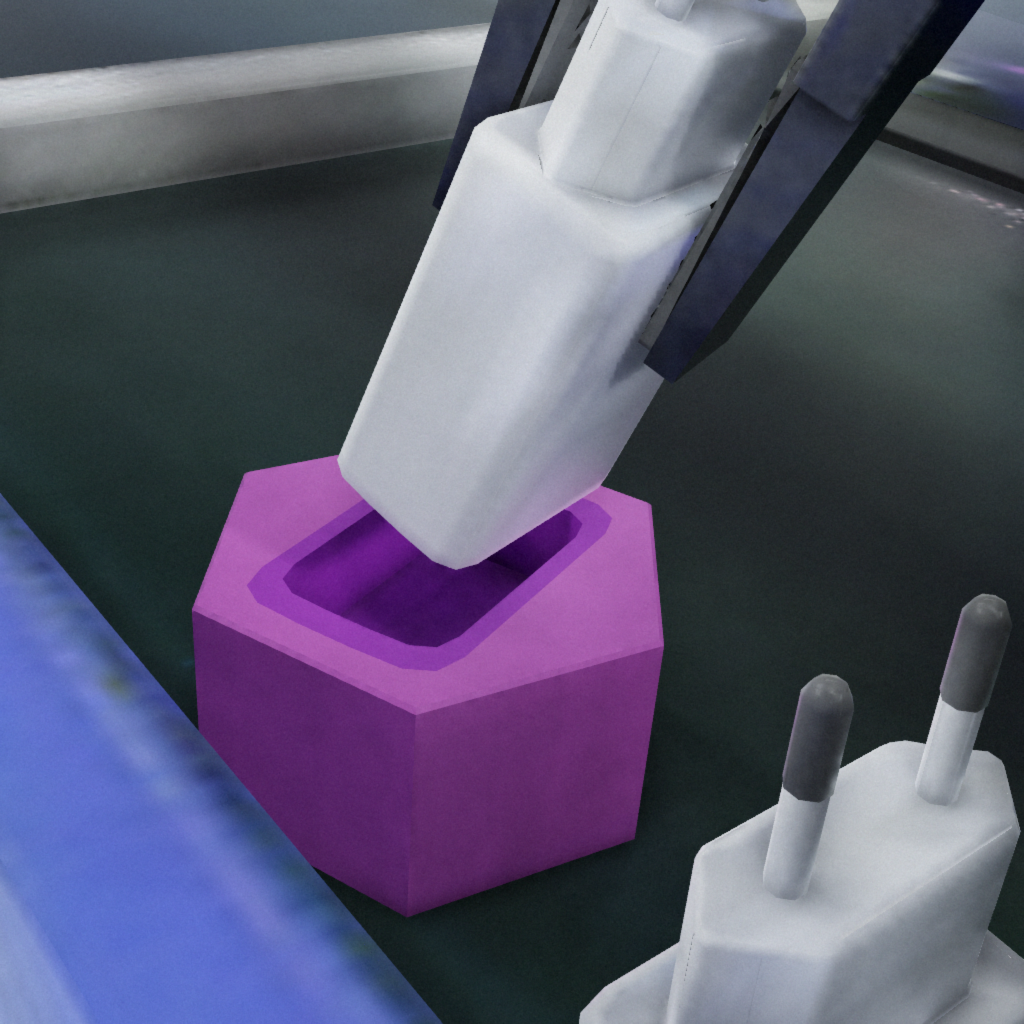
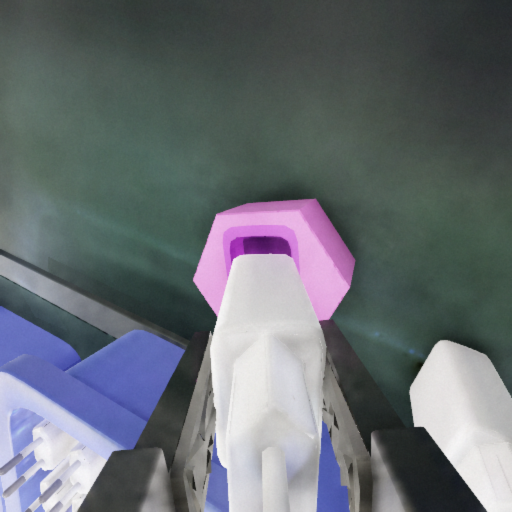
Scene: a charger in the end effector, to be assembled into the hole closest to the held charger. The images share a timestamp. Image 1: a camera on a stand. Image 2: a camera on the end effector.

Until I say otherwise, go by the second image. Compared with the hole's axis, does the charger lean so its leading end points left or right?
Left

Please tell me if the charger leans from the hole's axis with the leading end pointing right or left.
Left

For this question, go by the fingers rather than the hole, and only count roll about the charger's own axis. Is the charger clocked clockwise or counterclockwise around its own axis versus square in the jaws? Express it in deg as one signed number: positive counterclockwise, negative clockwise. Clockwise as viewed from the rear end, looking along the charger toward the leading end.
-5.2

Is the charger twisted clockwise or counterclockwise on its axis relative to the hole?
Clockwise

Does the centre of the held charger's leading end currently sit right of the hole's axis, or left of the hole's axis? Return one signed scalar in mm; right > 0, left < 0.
6.1

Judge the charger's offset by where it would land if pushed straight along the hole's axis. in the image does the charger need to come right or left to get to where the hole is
left
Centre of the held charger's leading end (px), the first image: (475, 473)
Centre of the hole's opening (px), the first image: (439, 550)
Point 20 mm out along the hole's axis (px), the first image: (444, 431)
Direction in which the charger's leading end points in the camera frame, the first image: [-0.37, 0.67, 0.64]
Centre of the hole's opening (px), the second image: (262, 284)
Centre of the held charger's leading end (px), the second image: (263, 301)
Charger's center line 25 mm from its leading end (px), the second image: (265, 335)
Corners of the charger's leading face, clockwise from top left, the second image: (230, 253), (295, 252), (293, 344), (234, 345)
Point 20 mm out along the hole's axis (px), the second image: (245, 303)
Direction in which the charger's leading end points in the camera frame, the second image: [0.00, -0.28, 0.96]
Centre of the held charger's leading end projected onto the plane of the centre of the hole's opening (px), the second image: (275, 286)
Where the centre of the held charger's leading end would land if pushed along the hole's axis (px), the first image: (470, 566)

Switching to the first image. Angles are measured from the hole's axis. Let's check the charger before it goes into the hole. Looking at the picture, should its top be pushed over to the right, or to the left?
Left

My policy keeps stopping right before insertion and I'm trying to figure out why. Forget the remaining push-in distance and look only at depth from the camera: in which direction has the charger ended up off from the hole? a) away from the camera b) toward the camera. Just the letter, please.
b

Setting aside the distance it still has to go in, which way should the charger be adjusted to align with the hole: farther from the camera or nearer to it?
Farther

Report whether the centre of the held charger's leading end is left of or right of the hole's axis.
Right

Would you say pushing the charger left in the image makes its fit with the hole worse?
No
